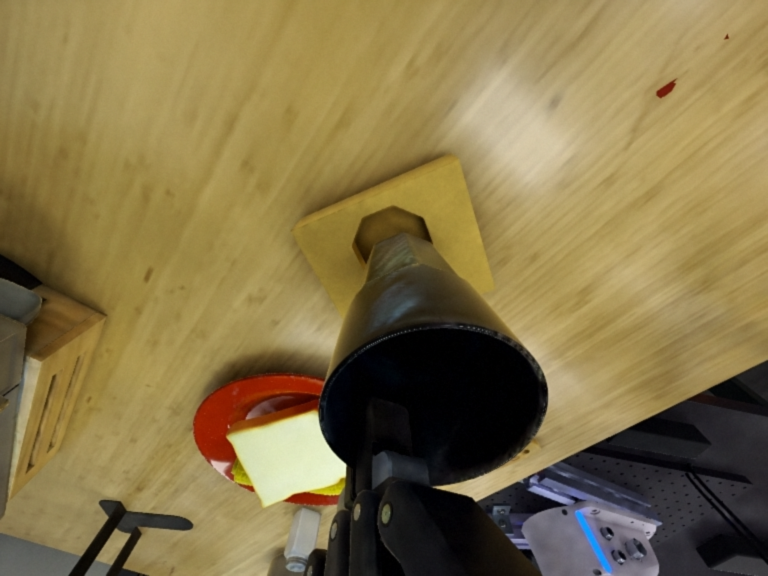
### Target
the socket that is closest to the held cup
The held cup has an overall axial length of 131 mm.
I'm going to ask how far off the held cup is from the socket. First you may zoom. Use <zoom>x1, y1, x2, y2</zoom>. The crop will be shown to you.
<zoom>210, 140, 640, 570</zoom>
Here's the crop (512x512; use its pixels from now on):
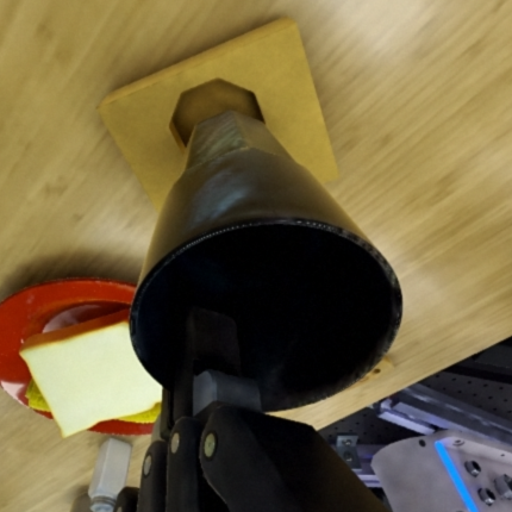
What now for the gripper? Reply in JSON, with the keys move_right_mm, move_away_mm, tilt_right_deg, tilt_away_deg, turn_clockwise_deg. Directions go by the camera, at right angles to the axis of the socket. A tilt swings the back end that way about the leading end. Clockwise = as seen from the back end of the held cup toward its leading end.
{"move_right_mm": -6.9, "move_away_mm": -14.2, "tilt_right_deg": -4, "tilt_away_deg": 3, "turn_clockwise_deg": 0}
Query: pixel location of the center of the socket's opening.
[217, 126]
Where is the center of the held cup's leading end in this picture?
[228, 152]
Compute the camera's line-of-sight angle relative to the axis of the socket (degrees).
22.1°
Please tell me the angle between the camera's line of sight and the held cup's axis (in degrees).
23.3°
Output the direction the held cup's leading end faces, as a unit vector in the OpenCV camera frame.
[-0.02, -0.45, 0.89]
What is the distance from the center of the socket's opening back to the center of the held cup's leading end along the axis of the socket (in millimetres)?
6.9 mm
